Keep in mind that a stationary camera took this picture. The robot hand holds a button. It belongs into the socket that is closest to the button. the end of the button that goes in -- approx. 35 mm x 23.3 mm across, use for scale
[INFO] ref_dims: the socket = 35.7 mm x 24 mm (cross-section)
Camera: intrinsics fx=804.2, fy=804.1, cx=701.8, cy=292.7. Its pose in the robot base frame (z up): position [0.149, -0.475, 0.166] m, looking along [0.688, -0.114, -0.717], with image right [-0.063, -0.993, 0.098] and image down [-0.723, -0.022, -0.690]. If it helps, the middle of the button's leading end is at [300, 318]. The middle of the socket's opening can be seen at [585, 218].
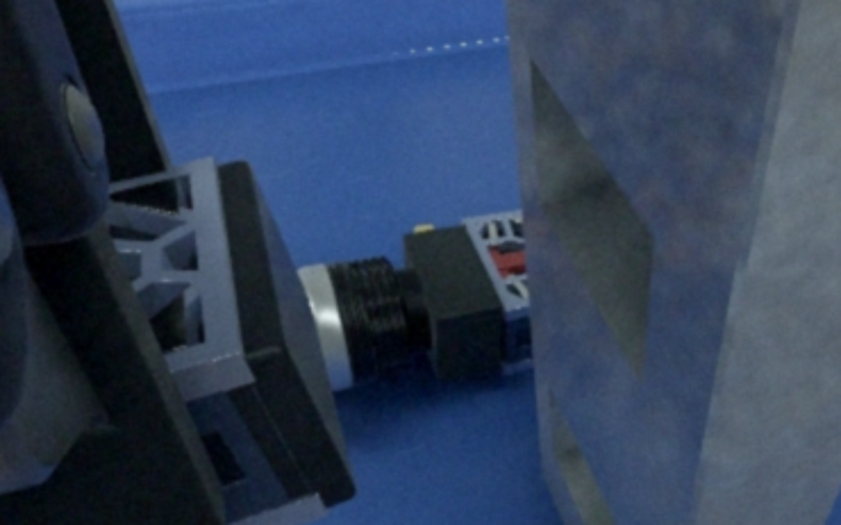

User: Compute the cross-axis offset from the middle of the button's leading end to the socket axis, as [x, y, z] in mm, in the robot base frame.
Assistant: [1.4, 0.6, 2.4]
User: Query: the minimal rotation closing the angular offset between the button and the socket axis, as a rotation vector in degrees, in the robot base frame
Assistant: [3, 1, 0]
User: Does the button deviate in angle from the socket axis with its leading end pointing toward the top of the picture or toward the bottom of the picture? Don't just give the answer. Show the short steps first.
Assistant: Leading end at [300, 318]
10 mm back along its center line: [197, 350]
If it were straight, that would be at [195, 346]
The difference has a component of 4.0 px toward the bottom of the picture
At about 9.84 px/mm, that's 4.0 / 9.84 = 0.4 mm
Its back end leans asin(0.4 / 10) = 2° that way, so its leading end points toward the top of the picture
Final answer: up
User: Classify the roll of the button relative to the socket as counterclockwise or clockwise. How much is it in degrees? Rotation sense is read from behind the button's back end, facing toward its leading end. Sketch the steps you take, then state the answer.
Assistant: Across its leading end, its midline runs from [263, 236] to [332, 387]
Matched to the socket, that would run from [265, 246] to [329, 378]
So it's rolled about 8° counterclockwise
Final answer: 8 degrees counterclockwise
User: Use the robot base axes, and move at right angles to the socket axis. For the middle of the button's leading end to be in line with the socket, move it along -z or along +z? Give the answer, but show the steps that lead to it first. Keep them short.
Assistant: Move toward the bottom of the picture ≈ -2.7 mm, along [-0.63, -0.29, -0.72]
Move to the far side ≈ -0.6 mm, along [0.66, 0.30, -0.69]
z: -2.7 × -0.72 + -0.6 × -0.69 = 2.4 mm
Final answer: +z
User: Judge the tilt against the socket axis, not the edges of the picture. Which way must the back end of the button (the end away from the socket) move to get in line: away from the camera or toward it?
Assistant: Toward it
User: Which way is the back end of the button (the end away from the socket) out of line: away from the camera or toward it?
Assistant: Away from the camera
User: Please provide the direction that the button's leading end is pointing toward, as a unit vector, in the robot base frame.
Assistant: [0.41, -0.91, 0.05]
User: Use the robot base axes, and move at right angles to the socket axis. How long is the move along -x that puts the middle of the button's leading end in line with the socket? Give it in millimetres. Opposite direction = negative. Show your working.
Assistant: Move toward the bottom of the picture ≈ -2.7 mm, along [-0.63, -0.29, -0.72]
Move to the far side ≈ -0.6 mm, along [0.66, 0.30, -0.69]
x: -2.7 × -0.63 + -0.6 × 0.66 = 1.3 mm
Final answer: -1.3
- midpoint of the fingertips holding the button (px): [104, 417]
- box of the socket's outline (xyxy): [529, 55, 654, 386]
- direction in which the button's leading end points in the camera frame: [0.88, -0.32, 0.35]
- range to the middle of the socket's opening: 9.9 cm
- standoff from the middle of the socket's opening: 33.1 mm
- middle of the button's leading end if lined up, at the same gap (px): [292, 293]
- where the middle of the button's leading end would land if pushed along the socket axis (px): [589, 240]
